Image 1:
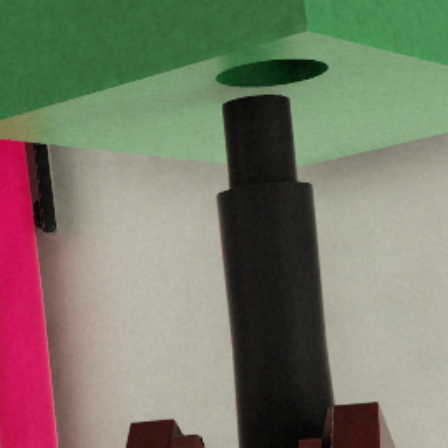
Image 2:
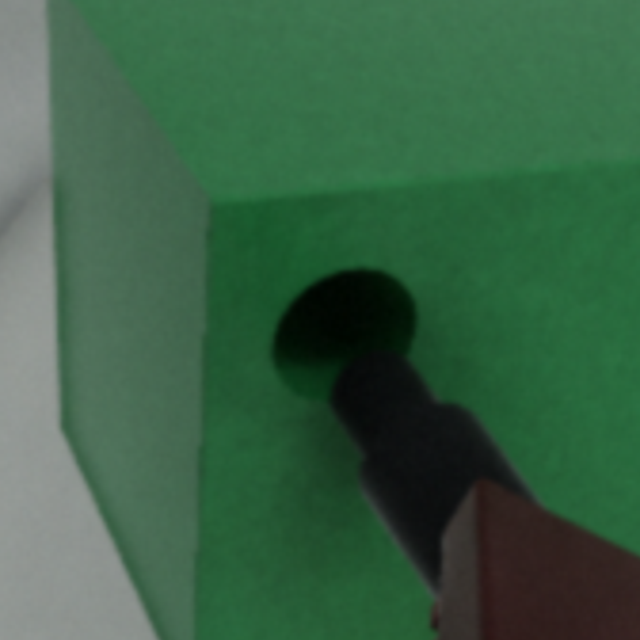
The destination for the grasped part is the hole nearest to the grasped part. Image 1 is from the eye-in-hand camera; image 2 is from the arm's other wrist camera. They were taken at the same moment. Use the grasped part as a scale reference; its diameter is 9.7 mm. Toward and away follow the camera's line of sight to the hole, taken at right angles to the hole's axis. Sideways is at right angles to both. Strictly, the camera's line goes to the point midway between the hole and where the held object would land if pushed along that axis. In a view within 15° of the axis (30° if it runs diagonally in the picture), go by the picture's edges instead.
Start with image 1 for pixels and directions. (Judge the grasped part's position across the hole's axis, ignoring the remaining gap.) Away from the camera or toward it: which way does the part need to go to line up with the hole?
toward

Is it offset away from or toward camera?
Away

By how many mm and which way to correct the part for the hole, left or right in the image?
1.9 mm right

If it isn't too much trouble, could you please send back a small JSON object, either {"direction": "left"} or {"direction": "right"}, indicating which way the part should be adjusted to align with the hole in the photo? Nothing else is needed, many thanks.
{"direction": "right"}
